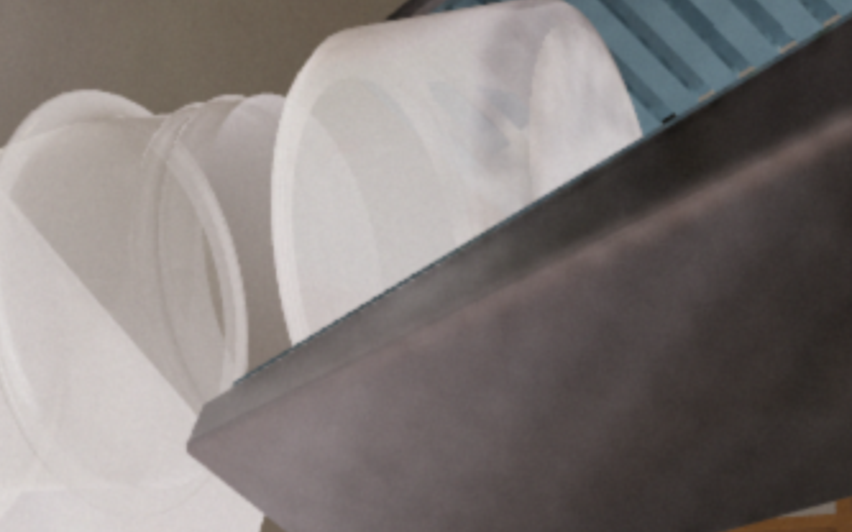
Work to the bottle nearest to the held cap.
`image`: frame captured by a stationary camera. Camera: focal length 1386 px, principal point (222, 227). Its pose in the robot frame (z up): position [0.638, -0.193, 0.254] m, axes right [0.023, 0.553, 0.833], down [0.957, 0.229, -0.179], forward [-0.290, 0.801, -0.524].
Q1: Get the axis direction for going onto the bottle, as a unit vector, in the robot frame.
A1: [0.00, 0.00, -1.00]
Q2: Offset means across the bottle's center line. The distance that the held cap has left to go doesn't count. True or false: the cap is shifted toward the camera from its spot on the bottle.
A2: False
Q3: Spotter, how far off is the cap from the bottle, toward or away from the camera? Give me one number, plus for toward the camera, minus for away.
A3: -4 mm
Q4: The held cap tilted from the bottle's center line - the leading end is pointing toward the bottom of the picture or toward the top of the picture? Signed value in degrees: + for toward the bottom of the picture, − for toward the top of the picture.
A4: -1
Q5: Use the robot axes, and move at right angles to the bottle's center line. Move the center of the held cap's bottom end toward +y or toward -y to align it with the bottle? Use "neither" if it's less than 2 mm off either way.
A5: -y
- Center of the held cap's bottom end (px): (386, 262)
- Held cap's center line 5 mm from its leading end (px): (437, 254)
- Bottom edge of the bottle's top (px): (308, 454)
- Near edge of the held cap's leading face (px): (272, 285)
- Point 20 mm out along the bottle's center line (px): (476, 233)
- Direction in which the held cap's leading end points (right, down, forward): [-0.84, 0.15, 0.52]
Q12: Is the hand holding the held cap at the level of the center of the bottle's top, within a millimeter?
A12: No
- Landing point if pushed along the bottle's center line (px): (294, 279)
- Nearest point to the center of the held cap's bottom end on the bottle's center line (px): (367, 254)
